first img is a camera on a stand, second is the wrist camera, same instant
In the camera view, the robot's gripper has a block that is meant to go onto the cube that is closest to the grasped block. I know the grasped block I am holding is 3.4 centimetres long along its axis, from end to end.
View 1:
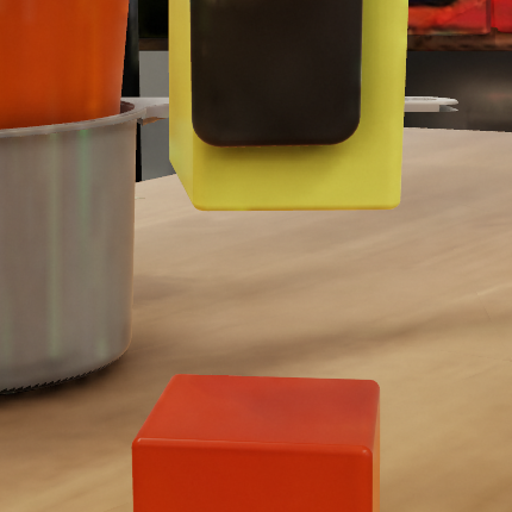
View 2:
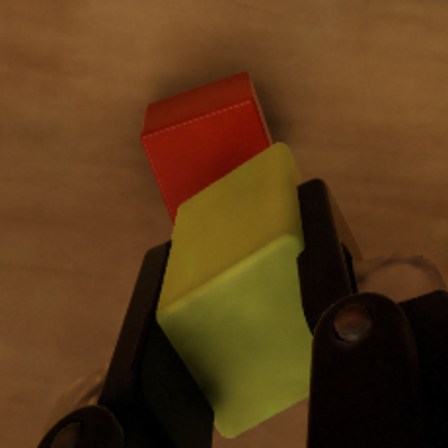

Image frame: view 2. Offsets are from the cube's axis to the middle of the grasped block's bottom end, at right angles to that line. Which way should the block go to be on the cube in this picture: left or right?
left
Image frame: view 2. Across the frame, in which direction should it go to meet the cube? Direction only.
left
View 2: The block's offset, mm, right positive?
8.4 mm
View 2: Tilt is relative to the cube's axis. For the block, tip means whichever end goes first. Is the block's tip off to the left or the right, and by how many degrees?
The right, 6°
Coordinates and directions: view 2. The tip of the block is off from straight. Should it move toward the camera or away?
away
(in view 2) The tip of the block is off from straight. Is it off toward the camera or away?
toward
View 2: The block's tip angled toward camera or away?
toward
